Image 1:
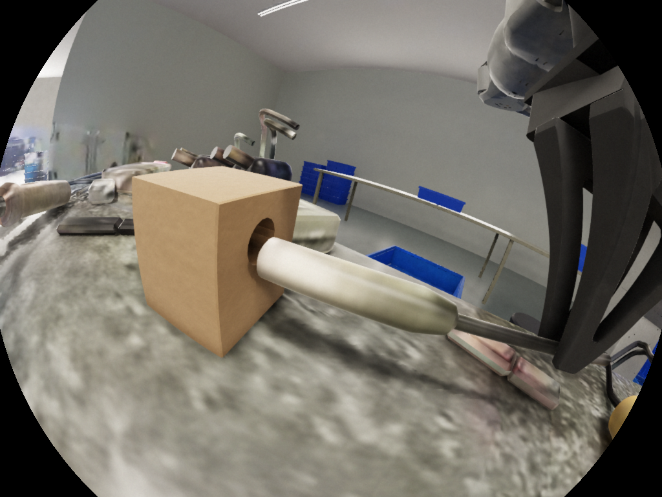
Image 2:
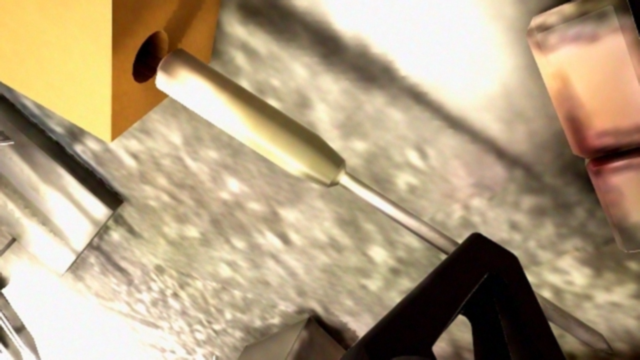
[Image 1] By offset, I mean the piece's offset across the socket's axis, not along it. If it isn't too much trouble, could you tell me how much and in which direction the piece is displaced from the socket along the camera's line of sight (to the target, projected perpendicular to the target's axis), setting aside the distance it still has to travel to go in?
1 mm toward the camera
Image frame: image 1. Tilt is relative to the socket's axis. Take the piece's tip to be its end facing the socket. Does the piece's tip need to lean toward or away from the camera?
It needs to lean toward the camera.
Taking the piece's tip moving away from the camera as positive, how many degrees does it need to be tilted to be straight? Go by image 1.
-3.6°
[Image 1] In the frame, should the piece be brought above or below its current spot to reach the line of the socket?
Above
